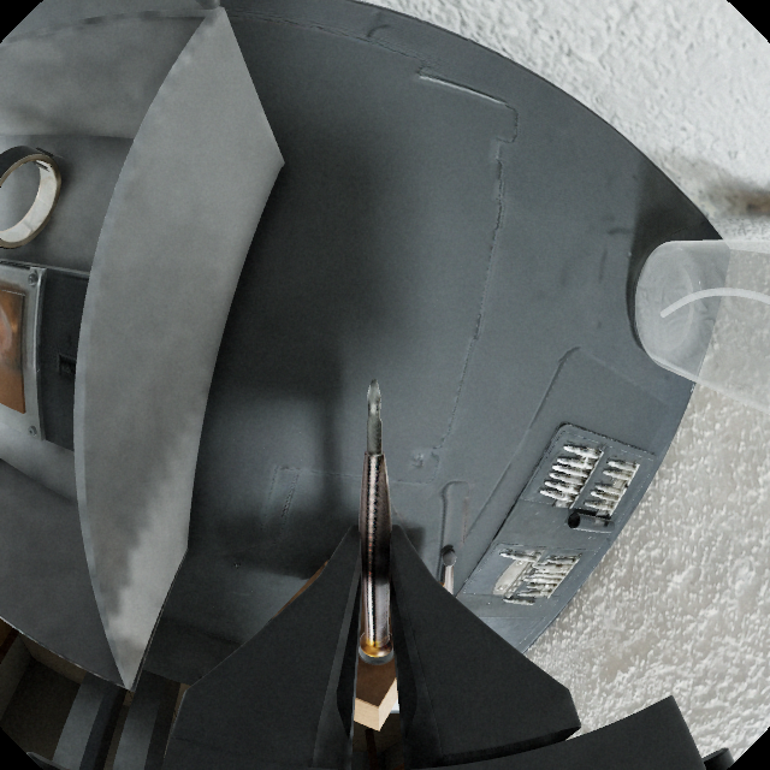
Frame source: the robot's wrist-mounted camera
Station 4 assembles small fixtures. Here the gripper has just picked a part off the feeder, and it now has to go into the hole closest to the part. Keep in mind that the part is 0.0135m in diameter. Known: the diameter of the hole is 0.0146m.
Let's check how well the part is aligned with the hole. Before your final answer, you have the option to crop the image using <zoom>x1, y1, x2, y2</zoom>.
<zoom>300, 530, 460, 690</zoom>
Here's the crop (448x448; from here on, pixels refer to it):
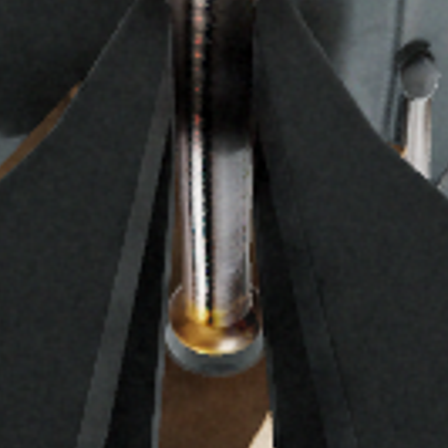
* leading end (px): (217, 321)
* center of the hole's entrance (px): (216, 332)
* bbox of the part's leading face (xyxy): [169, 284, 265, 359]
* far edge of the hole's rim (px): (215, 294)
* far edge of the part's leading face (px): (216, 284)
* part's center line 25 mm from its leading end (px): (215, 220)
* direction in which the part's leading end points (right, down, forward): [-0.01, 0.96, 0.27]
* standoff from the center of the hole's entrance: 6 mm
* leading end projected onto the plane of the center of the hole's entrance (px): (217, 340)
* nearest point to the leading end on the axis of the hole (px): (215, 312)
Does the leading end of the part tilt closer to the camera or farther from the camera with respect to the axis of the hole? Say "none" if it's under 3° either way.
none
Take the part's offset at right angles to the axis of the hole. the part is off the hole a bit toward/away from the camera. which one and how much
toward, 2 mm
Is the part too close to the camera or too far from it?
Too close
